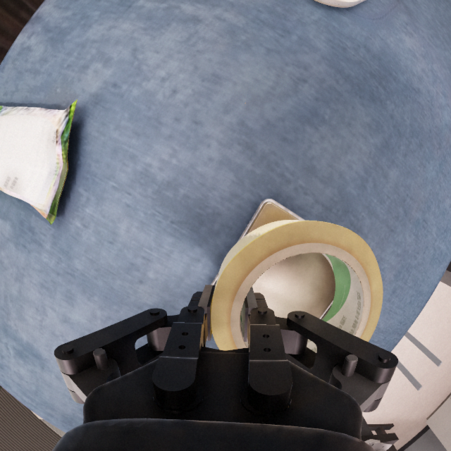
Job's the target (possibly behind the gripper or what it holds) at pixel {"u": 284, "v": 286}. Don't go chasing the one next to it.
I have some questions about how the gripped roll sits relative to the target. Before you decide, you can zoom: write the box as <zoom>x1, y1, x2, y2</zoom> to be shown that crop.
<zoom>120, 100, 390, 370</zoom>
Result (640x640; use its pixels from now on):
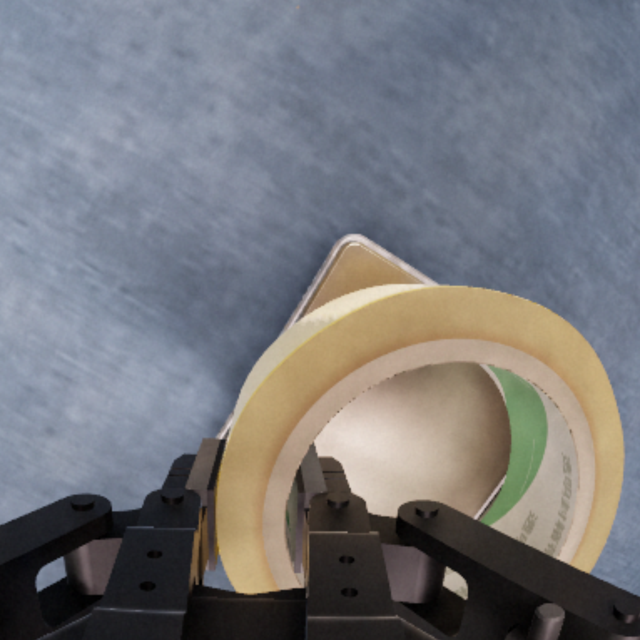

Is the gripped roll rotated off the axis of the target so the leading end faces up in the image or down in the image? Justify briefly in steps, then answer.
Leading end at (399, 453)
30 mm back along its center line: (423, 488)
If it were straight, that would be at (429, 500)
The difference has a component of 12.6 px up in the image
At about 3.17 px/mm, that's 12.6 / 3.17 = 4.0 mm
Its tail end leans asin(4.0 / 30) = 8° that way, so its leading end points down in the image
Answer: Down

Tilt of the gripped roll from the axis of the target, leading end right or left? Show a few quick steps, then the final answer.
Leading end at (399, 453)
30 mm back along its center line: (423, 488)
If it were straight, that would be at (429, 500)
The difference has a component of 6.6 px left
At about 3.45 px/mm, that's 6.6 / 3.45 = 1.9 mm
Its tail end leans asin(1.9 / 30) = 4° that way, so its leading end points right
Answer: Right
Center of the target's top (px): (390, 443)
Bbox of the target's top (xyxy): [185, 233, 570, 595]
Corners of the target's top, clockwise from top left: (349, 233), (570, 380), (413, 595), (185, 496)
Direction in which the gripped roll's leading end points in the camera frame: [0.03, -0.04, 1.00]
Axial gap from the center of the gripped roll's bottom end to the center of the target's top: 9.3 mm
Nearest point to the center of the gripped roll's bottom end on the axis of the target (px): (397, 455)
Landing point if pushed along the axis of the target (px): (392, 441)
